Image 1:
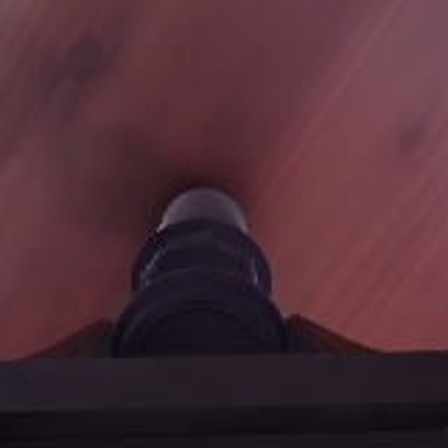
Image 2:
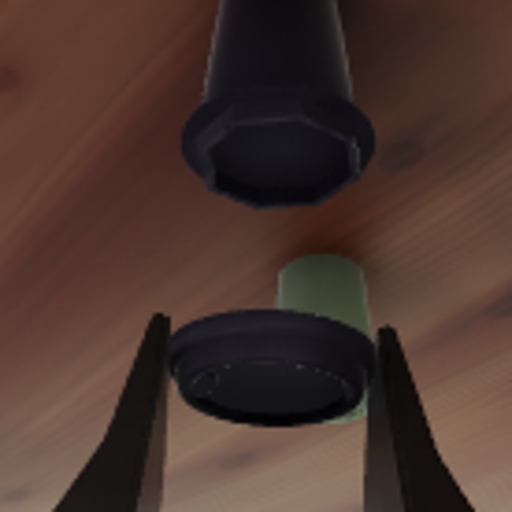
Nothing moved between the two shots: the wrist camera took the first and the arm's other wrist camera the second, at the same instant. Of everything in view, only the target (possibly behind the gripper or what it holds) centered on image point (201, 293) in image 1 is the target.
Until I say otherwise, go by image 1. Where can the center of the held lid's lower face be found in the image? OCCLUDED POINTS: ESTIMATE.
(200, 349)
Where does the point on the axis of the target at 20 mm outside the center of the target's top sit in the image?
(199, 340)
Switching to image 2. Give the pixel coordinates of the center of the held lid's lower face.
(271, 356)
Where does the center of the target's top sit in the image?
(277, 165)
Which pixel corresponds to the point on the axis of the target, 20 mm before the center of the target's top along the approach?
(277, 261)
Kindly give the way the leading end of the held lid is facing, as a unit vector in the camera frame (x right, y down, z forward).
[0.01, -0.86, 0.52]
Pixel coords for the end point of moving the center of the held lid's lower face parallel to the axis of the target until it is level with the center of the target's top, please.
(271, 187)
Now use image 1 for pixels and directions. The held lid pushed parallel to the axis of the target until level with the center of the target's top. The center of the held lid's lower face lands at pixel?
(203, 266)
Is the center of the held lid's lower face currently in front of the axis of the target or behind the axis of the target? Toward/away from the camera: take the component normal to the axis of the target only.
In front
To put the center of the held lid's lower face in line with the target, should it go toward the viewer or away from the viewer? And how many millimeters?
Away, 7.1 mm
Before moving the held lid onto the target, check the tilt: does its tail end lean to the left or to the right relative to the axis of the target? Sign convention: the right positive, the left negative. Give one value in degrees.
2
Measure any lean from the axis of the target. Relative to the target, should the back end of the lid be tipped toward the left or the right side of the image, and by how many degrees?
Toward the left side, 2 degrees
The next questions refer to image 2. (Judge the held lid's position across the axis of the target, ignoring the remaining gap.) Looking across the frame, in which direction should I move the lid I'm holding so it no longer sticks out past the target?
To the right.
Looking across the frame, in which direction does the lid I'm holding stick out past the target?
To the left.
